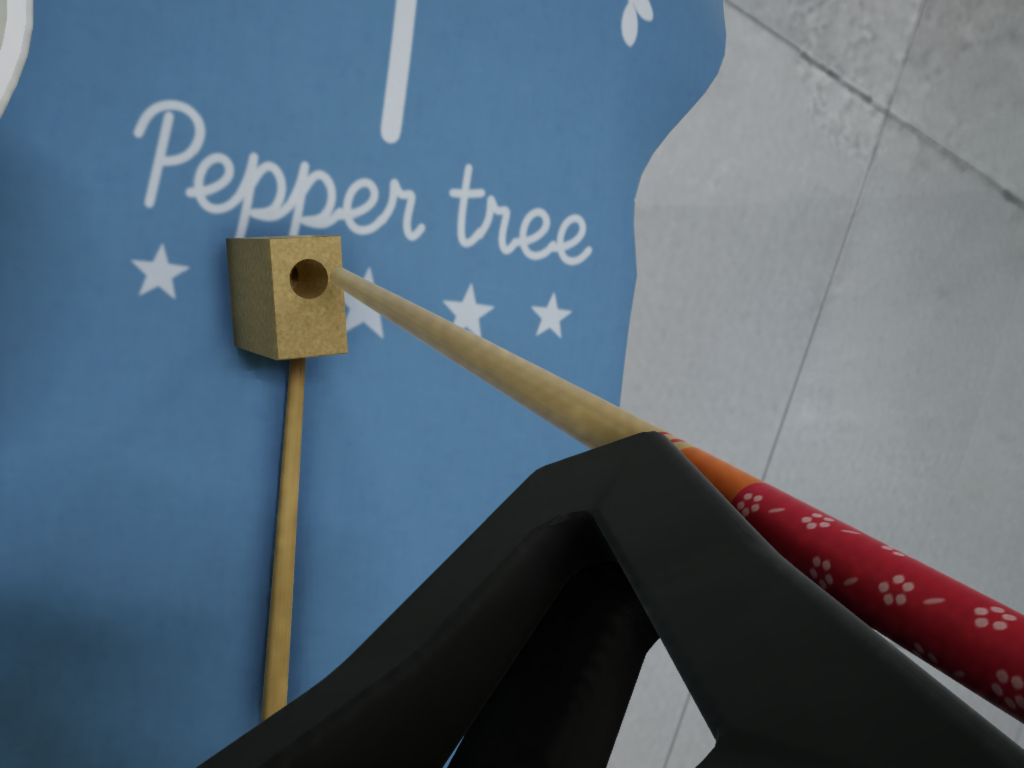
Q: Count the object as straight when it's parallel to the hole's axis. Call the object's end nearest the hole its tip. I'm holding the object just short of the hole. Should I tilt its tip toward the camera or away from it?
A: Toward the camera.
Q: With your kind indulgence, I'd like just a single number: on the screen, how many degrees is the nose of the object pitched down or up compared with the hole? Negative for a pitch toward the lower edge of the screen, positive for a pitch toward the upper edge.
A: +6°
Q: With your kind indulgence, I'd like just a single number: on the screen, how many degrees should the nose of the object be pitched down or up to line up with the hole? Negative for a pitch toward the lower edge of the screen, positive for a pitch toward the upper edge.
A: -6°
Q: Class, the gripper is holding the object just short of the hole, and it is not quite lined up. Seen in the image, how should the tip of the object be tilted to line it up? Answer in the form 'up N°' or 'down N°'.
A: down 6°
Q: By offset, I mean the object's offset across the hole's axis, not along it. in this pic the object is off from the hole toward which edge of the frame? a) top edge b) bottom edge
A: a
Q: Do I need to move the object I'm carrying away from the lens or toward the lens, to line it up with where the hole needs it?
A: I need to move it toward the lens.
